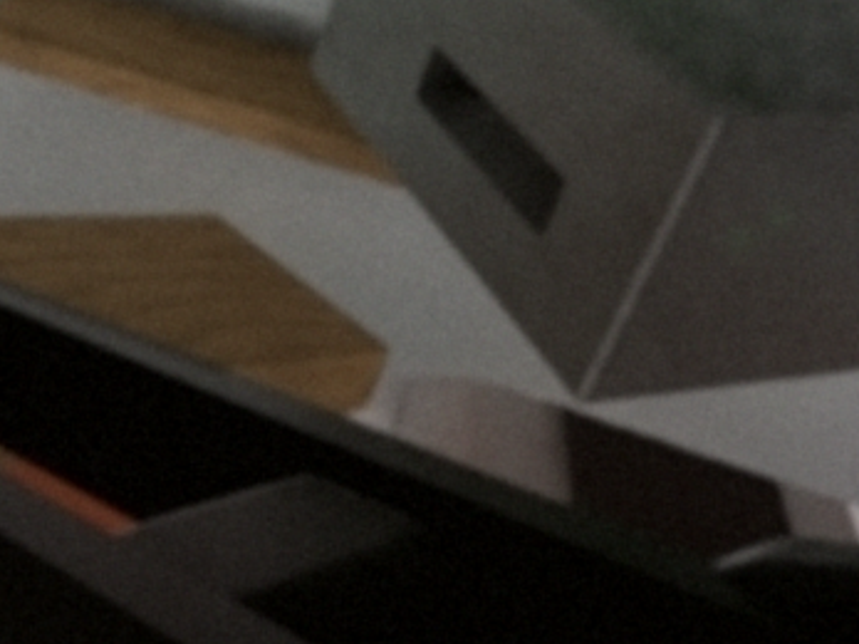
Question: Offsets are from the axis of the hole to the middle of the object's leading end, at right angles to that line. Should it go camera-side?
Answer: No.

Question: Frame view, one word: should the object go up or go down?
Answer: up

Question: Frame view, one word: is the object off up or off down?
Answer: down

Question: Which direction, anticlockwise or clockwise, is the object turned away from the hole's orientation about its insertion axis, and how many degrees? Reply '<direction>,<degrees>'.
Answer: anticlockwise,10

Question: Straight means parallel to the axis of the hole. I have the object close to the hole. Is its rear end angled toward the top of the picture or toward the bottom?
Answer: Top

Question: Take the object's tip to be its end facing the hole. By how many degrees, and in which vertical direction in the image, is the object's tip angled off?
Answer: 2° down

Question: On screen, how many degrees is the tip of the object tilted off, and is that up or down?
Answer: 2°, down

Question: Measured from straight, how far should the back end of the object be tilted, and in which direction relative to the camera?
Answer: 20°, away from the camera

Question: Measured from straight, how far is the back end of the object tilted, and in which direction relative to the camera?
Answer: 20°, toward the camera
